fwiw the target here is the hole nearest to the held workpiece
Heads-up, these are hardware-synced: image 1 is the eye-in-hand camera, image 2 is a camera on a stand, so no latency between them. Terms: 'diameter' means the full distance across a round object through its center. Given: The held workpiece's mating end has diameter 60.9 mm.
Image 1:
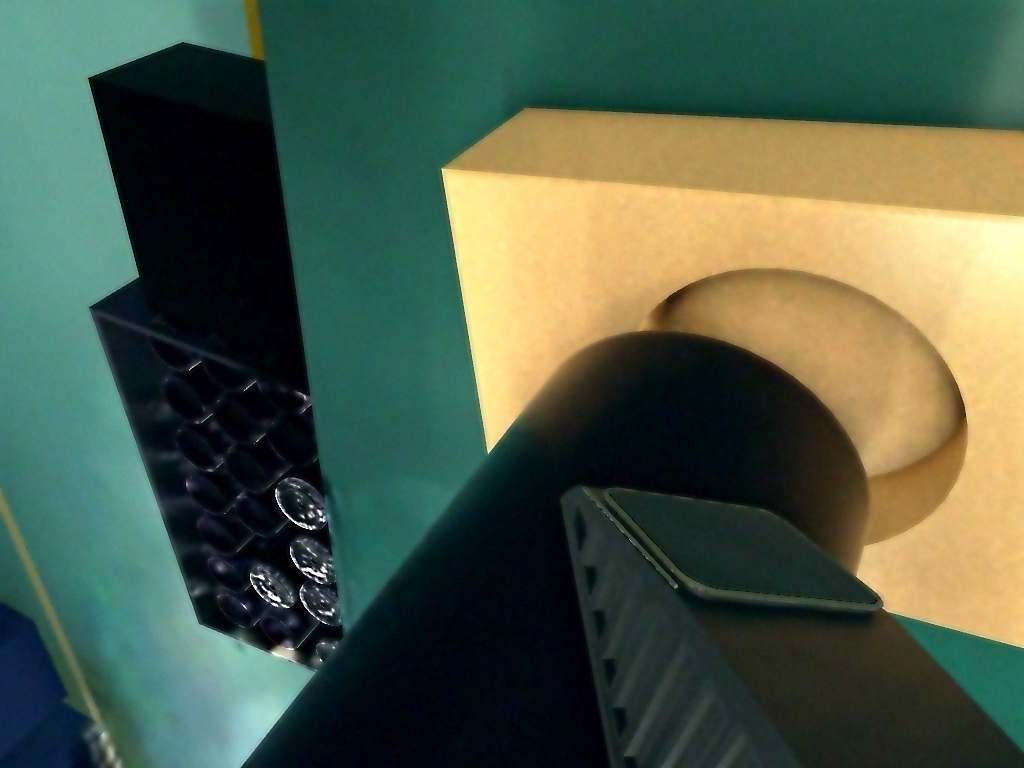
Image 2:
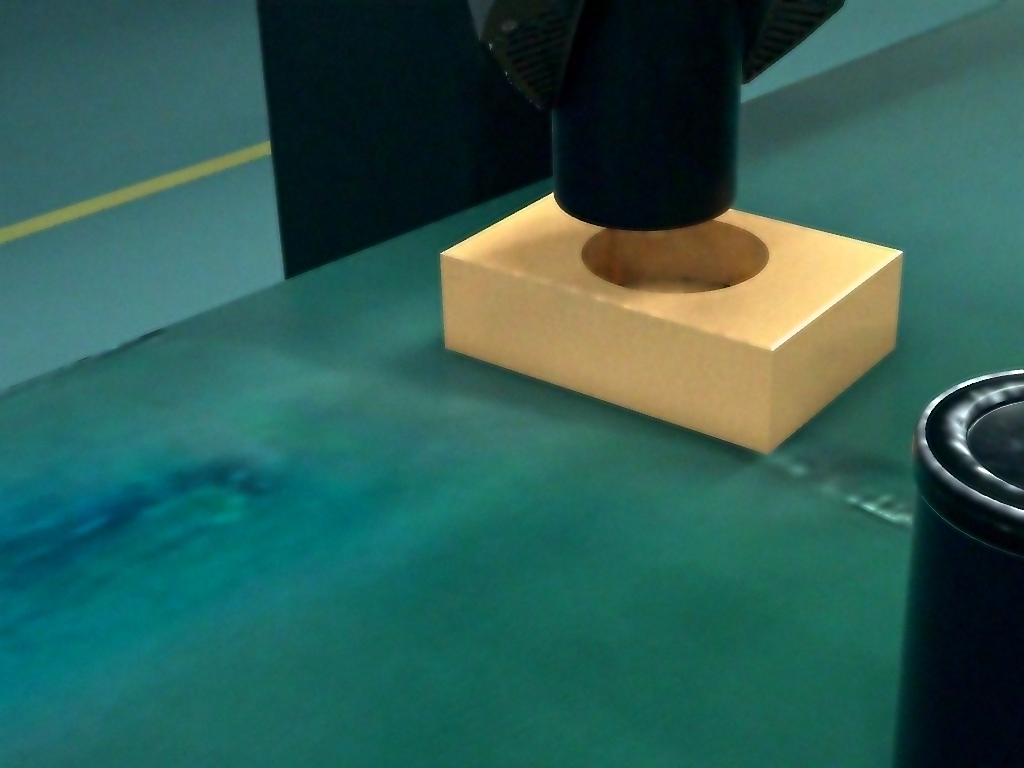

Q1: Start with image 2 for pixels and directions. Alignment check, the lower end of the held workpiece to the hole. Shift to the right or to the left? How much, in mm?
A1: 10.0 mm right
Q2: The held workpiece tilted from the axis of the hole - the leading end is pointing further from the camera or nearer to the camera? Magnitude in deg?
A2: 1° further
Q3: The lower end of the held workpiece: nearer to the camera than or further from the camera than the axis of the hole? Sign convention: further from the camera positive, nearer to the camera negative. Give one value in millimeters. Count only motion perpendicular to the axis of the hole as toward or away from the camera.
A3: +4.7
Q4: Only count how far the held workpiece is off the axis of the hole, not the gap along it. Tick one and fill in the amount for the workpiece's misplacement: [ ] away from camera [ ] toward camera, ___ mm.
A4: Away from camera, 4.7 mm
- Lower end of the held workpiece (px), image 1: x=689, y=476
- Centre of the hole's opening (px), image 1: x=780, y=420
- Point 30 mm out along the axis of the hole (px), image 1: x=733, y=524
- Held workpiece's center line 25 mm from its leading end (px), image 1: x=639, y=574
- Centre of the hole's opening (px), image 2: x=674, y=253
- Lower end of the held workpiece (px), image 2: x=645, y=194
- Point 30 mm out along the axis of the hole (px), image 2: x=676, y=169
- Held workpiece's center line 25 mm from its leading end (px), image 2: x=645, y=122
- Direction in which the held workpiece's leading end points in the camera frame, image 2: [0.03, 0.87, 0.48]
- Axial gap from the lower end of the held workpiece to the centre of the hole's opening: 19.2 mm
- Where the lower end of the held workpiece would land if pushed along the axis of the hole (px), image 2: x=644, y=247
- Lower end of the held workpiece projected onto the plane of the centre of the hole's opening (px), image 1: x=722, y=415
